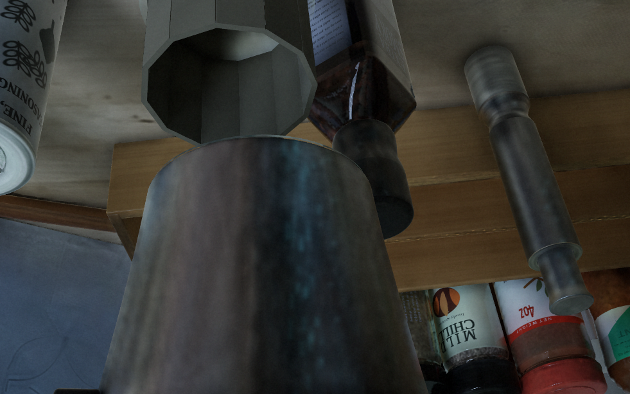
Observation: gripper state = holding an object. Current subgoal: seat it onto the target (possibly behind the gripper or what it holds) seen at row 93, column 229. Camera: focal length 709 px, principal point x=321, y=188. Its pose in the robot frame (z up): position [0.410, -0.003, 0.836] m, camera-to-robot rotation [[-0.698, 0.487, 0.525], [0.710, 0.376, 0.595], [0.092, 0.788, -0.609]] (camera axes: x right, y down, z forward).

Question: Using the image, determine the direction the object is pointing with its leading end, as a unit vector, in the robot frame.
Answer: [-0.09, -0.03, -1.00]
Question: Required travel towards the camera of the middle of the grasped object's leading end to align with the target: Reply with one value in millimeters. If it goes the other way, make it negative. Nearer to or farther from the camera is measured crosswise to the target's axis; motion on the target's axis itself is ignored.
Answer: 0.3
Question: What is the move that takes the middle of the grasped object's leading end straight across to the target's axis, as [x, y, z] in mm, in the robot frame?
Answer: [3.9, -4.9, 0.0]
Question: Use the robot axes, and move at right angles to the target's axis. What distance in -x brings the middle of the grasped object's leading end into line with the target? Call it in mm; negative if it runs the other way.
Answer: -3.9
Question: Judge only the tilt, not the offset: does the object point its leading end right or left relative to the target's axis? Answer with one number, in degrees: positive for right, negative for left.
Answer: 2
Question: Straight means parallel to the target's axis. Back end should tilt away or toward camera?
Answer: toward
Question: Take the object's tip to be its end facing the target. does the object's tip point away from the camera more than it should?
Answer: no
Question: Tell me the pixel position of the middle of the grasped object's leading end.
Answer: x=260, y=202
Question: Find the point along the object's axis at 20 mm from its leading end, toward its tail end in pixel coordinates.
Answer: x=261, y=287
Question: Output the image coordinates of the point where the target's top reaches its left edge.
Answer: x=140, y=95
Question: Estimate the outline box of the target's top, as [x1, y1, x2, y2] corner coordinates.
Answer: [140, 24, 315, 150]
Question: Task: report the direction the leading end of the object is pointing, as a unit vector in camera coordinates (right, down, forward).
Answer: [-0.05, -0.84, 0.54]
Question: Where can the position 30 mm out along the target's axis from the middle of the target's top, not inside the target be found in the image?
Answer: x=231, y=190
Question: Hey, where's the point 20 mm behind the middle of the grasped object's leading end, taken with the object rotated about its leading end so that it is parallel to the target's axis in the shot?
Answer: x=265, y=283
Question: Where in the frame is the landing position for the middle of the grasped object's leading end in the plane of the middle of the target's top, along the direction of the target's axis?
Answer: x=255, y=93
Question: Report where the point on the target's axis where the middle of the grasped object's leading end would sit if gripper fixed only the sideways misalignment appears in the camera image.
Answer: x=231, y=202
